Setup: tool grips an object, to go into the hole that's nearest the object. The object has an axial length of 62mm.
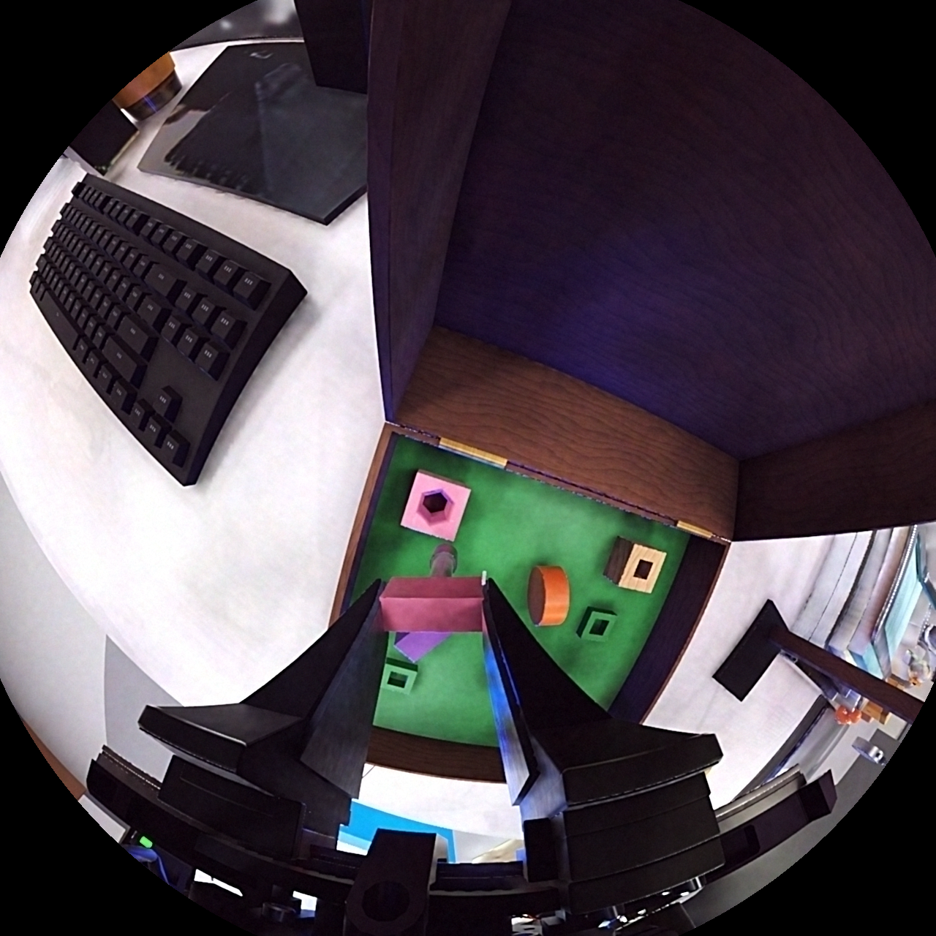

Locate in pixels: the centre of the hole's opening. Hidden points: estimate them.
[435, 507]
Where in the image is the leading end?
[445, 555]
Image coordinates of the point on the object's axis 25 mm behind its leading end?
[441, 573]
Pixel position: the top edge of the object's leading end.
[445, 543]
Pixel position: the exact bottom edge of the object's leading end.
[445, 567]
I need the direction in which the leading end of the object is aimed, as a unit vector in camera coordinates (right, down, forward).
[0.00, -0.05, 1.00]
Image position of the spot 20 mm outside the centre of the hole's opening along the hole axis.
[436, 516]
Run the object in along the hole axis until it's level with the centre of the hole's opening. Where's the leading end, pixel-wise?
[444, 550]
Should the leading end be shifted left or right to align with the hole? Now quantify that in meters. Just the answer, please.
Left, 0.0040 m
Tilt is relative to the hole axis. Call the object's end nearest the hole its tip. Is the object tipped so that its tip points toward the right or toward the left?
Its tip points toward the right.
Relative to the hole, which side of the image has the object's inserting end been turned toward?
Right
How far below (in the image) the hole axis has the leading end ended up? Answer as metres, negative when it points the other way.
0.0207
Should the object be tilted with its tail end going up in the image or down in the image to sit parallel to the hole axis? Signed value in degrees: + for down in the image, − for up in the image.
1
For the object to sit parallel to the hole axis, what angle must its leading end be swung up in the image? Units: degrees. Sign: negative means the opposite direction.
1
